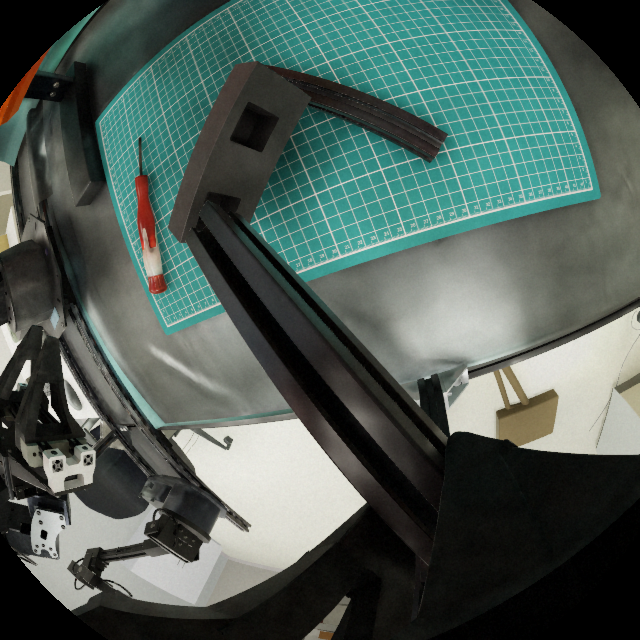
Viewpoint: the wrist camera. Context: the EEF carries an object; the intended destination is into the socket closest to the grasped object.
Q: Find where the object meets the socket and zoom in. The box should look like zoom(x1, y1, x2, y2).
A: zoom(130, 90, 380, 340)
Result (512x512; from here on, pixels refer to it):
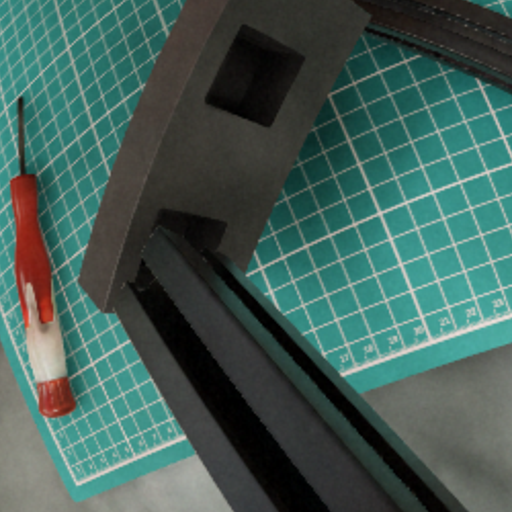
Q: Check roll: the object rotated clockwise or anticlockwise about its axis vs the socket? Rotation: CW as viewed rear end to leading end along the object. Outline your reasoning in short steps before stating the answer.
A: Across its leading end, its midline runs from [148, 319] to [194, 241]
Matched to the socket, that would run from [155, 321] to [188, 239]
So it's rolled about 10° clockwise
Answer: clockwise
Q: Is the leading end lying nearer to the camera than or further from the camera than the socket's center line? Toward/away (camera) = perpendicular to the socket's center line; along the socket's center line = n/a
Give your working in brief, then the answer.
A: Leading end at [170, 281], socket at [181, 253]
Gap along the axis ≈ 26.8 mm
Pushed straight in, it lands at [126, 241]
Its miss has a component of 49.7 px nearer to the camera
Scale that way ≈ 3.12 px/mm
Offset = 49.7 / 3.12 = 15.9 mm
Answer: nearer
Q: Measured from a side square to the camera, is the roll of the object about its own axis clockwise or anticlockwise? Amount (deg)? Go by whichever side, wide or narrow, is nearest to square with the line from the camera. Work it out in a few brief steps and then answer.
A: Across its leading end, its midline runs from [148, 319] to [194, 241]
Square to the camera, that would run from [134, 310] to [208, 252]
So it's rolled about 27° anticlockwise
Answer: anticlockwise, 27°
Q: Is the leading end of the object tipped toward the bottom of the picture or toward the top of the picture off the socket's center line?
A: up
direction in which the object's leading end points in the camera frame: [-0.60, -0.68, 0.41]
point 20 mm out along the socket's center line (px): [217, 281]
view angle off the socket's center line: 35°
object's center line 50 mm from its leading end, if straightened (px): [313, 408]
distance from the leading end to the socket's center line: 17.3 mm
